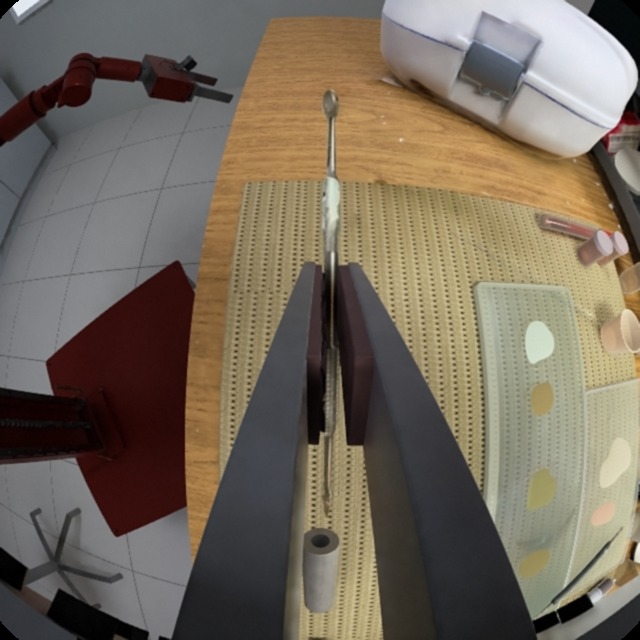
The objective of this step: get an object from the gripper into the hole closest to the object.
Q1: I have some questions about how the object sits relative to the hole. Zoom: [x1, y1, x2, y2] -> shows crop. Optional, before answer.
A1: [220, 440, 380, 600]
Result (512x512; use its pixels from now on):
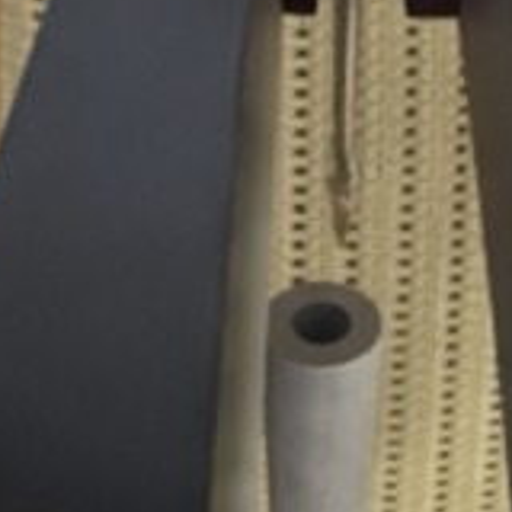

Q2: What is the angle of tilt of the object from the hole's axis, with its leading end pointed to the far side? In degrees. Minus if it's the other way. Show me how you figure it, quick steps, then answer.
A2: If it were straight, the object would be seen about 43° from end-on
It's seen about 52° from end-on
Its tail end leans 52 - 43 = 9° to the far side, so its leading end points to the near side
=> -9

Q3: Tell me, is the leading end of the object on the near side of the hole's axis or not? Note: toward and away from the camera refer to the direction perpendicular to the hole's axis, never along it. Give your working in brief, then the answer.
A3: Leading end at (341, 248), hole at (321, 322)
Gap along the axis ≈ 20.3 mm
Pushed straight in, it lands at (337, 345)
Its miss has a component of 22.0 px to the near side
Scale that way ≈ 5.47 px/mm
Offset = 22.0 / 5.47 = 4.0 mm
=> yes
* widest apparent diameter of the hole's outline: 60 px
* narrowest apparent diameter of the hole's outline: 43 px
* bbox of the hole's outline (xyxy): [291, 301, 351, 344]
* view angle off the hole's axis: 39 degrees
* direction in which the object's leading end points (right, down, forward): [-0.01, 1.00, 0.01]
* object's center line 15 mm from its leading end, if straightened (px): (344, 159)
